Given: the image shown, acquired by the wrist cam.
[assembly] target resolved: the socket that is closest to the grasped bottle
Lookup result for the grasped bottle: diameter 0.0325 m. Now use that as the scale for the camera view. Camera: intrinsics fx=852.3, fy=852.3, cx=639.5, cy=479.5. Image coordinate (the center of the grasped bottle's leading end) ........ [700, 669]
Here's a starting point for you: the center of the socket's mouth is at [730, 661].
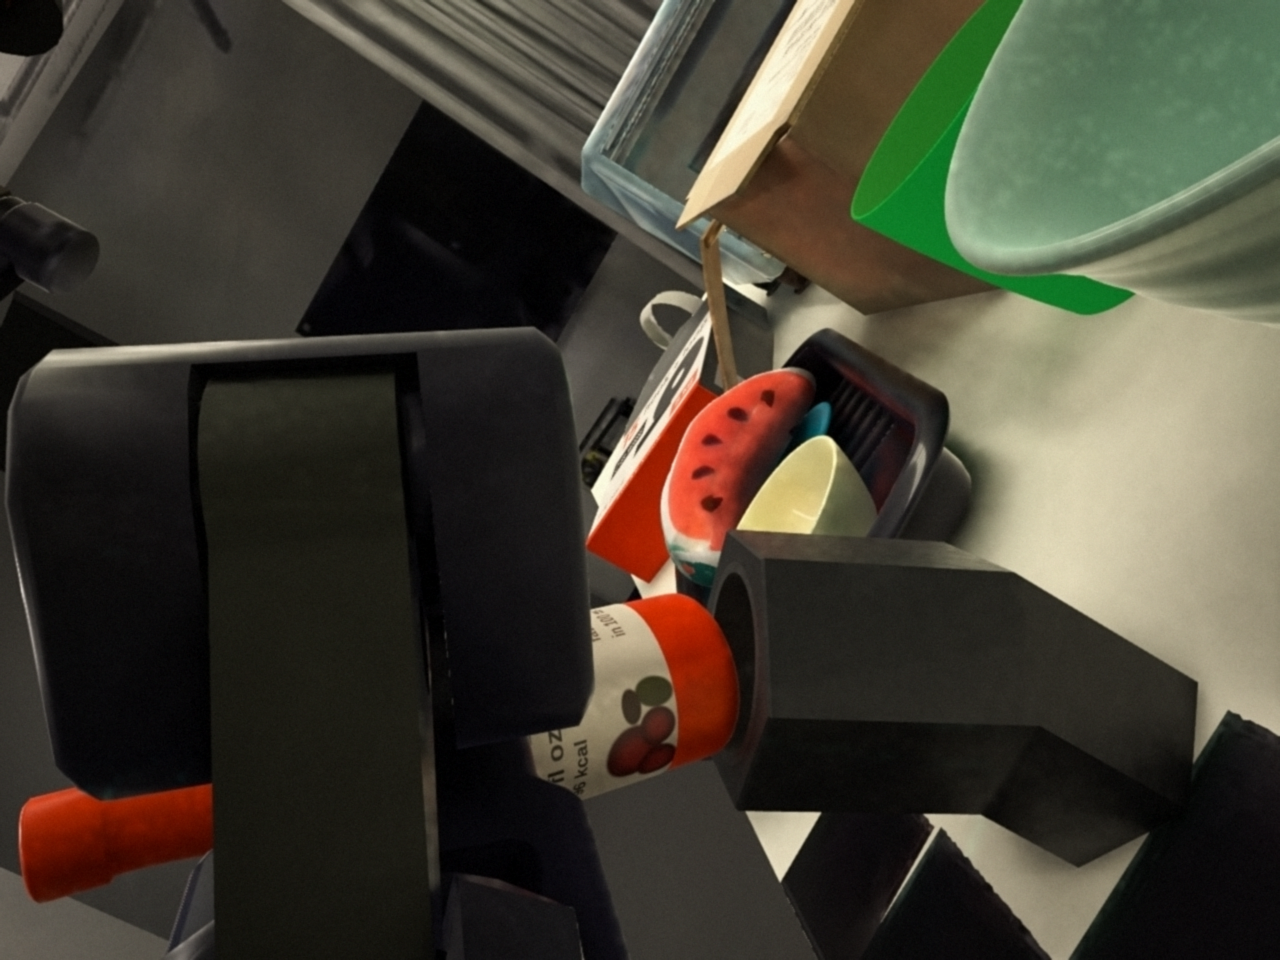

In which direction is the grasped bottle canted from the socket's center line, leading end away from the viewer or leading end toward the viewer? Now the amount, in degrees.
18° away
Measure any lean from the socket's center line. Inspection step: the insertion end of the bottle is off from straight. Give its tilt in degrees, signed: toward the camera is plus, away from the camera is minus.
-18°
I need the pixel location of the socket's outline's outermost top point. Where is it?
[731, 571]
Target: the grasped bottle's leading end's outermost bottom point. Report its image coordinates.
[715, 746]
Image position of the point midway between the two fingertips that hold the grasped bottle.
[418, 735]
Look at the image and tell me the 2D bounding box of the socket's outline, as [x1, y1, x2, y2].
[710, 572, 755, 754]
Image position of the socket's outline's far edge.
[710, 660]
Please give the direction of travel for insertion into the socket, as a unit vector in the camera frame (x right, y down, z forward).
[0.99, 0.07, 0.14]
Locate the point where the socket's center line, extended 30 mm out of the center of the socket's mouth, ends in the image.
[580, 655]
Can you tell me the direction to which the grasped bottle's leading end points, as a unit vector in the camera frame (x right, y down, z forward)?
[0.88, -0.13, 0.46]
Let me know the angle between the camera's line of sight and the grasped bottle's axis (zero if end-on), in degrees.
61
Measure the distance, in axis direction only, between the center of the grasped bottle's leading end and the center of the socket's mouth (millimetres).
6.2
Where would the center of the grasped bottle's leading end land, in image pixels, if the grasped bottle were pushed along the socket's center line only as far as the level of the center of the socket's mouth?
[730, 670]
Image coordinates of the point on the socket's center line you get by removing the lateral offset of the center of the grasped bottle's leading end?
[699, 659]
